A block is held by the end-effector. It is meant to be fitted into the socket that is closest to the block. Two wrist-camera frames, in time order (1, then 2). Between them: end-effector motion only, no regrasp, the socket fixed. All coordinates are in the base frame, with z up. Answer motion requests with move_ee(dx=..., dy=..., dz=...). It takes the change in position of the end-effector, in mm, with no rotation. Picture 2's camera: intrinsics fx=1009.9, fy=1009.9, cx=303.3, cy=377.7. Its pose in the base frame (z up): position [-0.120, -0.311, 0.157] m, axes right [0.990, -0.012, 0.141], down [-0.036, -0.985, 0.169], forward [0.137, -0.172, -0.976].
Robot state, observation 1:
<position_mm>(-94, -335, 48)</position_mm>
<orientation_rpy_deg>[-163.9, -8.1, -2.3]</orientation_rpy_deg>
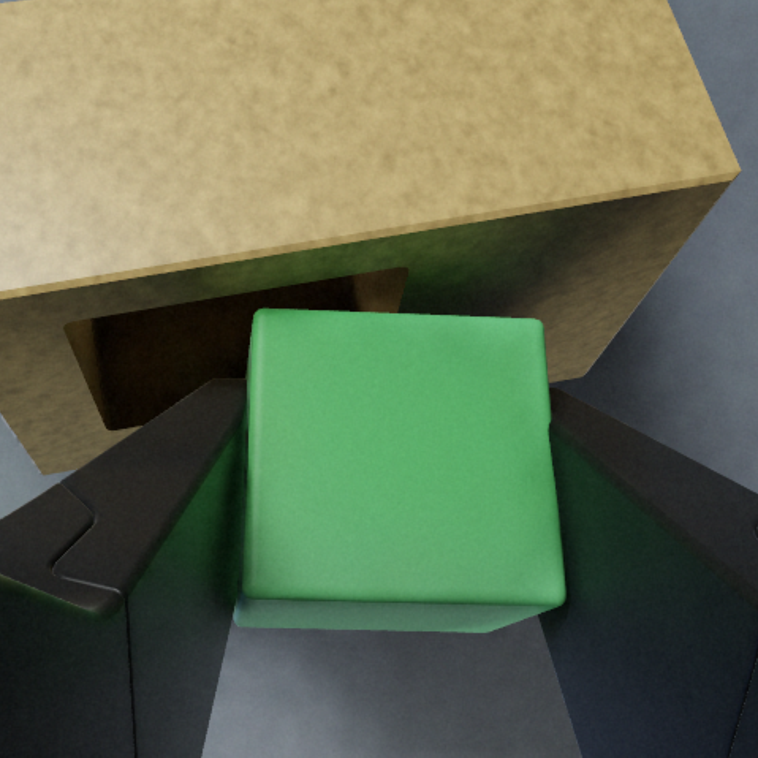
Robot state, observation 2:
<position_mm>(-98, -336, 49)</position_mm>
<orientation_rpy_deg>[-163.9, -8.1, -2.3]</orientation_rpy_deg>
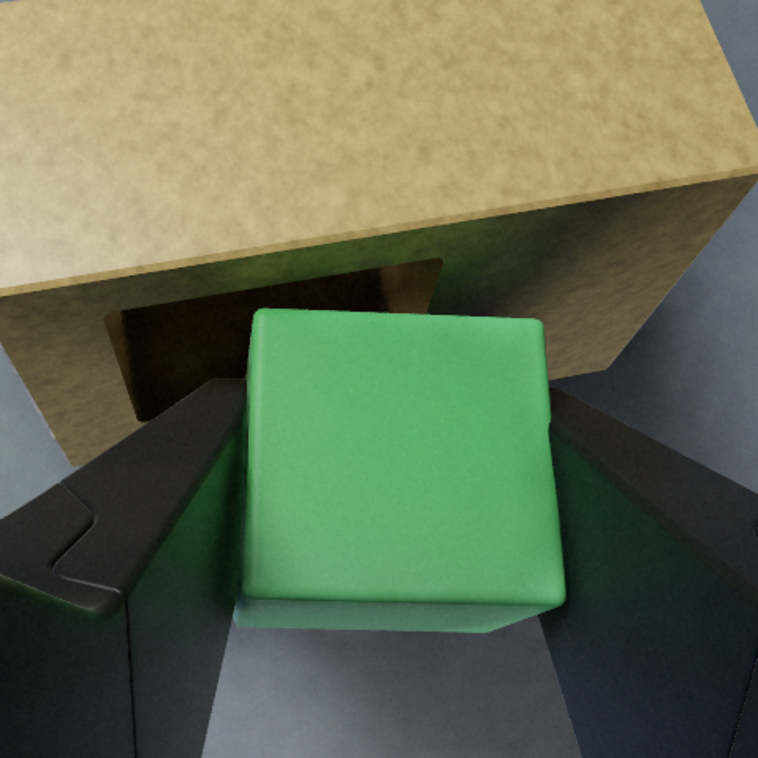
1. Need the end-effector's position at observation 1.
(-94, -335, 48)
